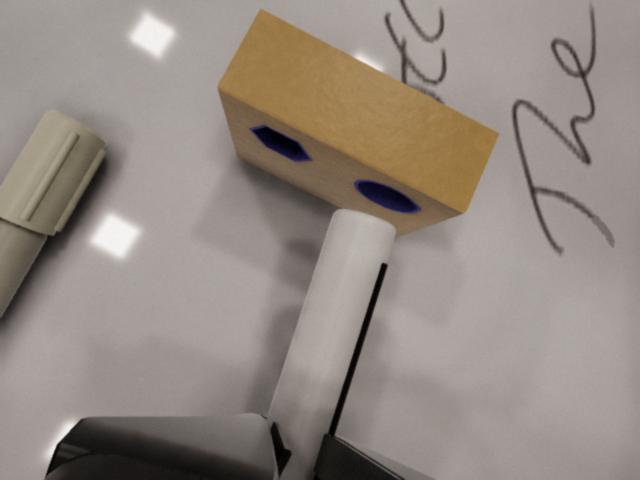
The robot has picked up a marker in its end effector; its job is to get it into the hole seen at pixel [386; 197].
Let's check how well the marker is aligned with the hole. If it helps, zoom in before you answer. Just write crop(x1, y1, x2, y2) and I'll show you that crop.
crop(180, 100, 530, 450)
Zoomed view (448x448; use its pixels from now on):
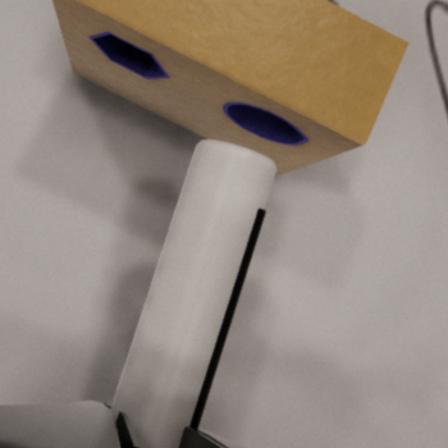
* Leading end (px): (238, 150)

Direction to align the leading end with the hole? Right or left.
Right

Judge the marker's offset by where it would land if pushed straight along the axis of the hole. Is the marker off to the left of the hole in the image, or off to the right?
It's off to the left.
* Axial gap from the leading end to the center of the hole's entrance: 12 mm
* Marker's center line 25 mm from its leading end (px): (200, 267)
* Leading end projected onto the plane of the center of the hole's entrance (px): (261, 99)
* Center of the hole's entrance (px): (264, 125)

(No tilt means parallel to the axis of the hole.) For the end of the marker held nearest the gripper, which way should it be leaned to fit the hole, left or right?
left

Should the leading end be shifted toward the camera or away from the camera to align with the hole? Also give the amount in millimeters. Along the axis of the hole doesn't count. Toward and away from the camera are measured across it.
Away, 15 mm

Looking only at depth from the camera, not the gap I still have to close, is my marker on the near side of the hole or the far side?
It's on the near side.
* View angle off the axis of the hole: 72°

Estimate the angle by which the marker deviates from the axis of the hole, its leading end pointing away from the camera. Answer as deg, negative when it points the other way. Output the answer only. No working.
-6

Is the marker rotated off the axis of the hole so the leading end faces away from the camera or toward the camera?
Toward
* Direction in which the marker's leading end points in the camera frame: [0.31, -0.95, 0.05]
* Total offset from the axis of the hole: 15 mm
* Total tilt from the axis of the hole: 9°
